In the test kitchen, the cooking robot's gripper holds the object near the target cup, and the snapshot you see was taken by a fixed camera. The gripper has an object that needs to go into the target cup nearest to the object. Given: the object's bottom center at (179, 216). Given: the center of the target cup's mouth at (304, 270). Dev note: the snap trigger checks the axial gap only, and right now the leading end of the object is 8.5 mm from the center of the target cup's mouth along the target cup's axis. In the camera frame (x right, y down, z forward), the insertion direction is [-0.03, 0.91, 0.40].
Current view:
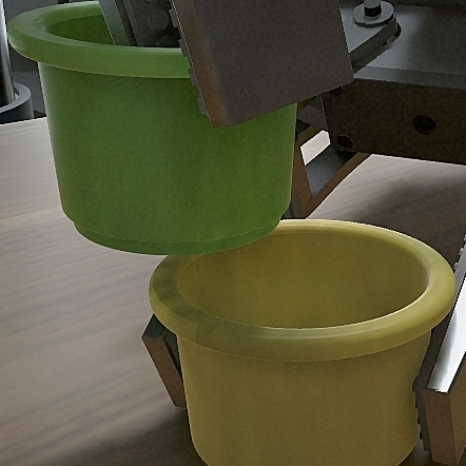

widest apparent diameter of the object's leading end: 207 px
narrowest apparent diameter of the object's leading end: 73 px
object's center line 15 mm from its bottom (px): (175, 135)
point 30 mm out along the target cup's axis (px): (302, 106)
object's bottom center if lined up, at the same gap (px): (303, 227)
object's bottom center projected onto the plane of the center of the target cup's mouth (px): (182, 260)
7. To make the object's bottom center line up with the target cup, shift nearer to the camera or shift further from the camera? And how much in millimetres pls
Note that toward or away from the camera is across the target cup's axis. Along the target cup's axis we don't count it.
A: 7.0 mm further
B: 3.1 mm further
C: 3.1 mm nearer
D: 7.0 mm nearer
D
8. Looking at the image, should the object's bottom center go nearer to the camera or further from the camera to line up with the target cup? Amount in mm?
7.0 mm nearer
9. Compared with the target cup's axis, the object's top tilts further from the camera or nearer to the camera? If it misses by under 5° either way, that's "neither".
neither
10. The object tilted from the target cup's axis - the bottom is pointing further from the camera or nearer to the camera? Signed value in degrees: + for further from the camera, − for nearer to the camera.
1.0
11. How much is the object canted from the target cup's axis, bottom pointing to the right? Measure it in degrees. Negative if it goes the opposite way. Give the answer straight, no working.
-1.1
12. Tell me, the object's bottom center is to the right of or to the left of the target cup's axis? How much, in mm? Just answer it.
21.8 mm left
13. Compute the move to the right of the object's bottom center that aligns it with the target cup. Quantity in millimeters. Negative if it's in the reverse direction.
21.8
